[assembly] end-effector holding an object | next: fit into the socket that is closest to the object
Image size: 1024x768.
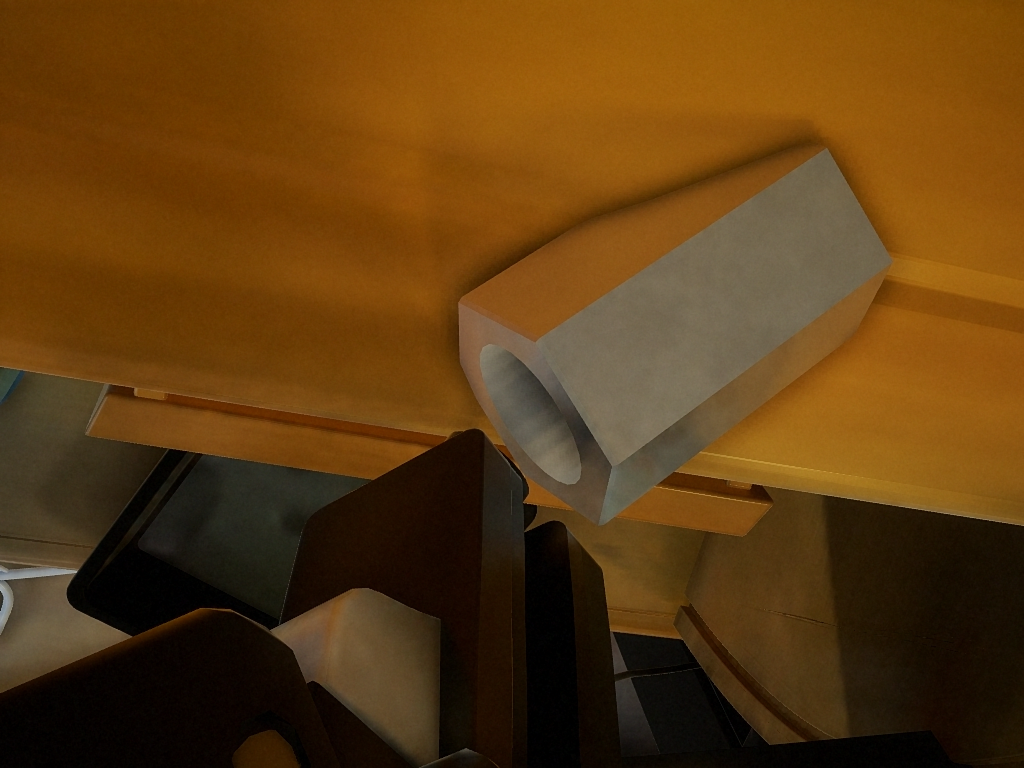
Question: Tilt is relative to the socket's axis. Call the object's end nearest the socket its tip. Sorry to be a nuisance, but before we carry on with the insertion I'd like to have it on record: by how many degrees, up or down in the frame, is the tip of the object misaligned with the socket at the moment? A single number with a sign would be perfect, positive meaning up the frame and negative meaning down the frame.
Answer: +17°
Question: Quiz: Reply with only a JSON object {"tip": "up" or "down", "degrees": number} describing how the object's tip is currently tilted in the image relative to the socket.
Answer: {"tip": "up", "degrees": 17}
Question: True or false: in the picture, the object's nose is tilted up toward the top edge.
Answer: True
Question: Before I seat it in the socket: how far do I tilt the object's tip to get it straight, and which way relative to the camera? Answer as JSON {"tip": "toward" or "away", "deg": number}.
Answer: {"tip": "toward", "deg": 7}
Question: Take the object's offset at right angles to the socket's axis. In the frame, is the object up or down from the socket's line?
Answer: It's down from the line in the frame.
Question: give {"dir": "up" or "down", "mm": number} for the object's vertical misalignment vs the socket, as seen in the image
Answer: {"dir": "down", "mm": 1.8}
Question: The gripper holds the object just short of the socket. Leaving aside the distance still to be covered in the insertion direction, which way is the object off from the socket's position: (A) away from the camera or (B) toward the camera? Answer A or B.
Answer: A
